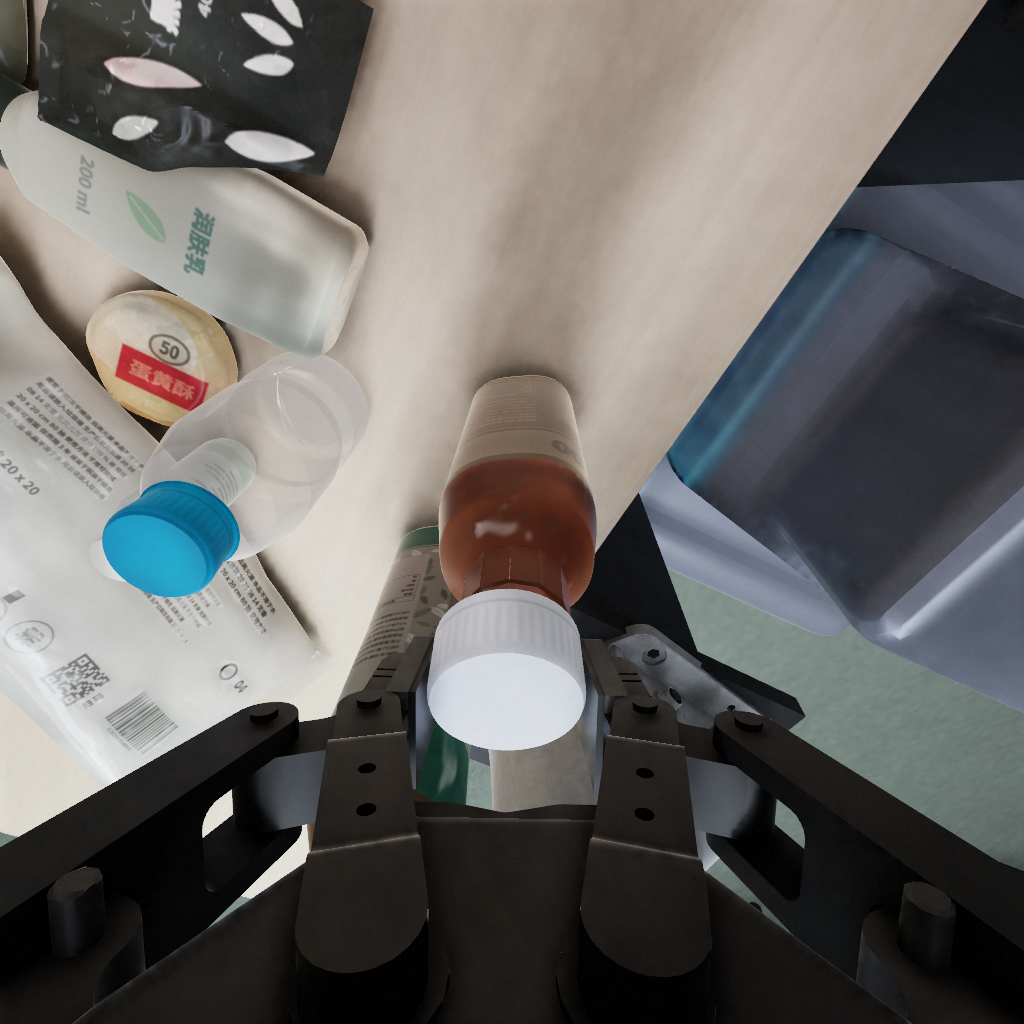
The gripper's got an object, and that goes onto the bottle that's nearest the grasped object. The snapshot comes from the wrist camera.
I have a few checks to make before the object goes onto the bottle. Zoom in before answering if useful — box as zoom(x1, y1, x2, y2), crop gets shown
zoom(360, 480, 650, 770)
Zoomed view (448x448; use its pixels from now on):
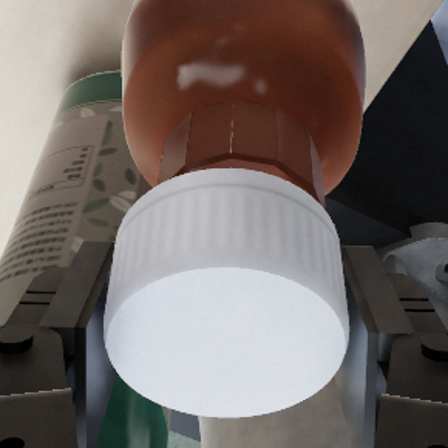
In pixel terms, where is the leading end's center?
(227, 246)
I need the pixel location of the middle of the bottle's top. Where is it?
(237, 223)
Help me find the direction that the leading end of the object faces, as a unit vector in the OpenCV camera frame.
[0.01, -0.56, 0.83]
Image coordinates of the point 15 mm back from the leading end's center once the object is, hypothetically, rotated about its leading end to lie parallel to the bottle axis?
(224, 312)
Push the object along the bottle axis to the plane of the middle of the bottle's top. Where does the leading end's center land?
(229, 207)
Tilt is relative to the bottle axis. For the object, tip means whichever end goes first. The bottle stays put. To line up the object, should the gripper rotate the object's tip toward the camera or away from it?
Rotate the tip 4° away from the camera.
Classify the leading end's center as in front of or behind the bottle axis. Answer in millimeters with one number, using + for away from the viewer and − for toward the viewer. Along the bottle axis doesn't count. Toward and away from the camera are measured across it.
-4
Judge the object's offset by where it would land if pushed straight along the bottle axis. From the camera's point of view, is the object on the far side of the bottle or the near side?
The near side
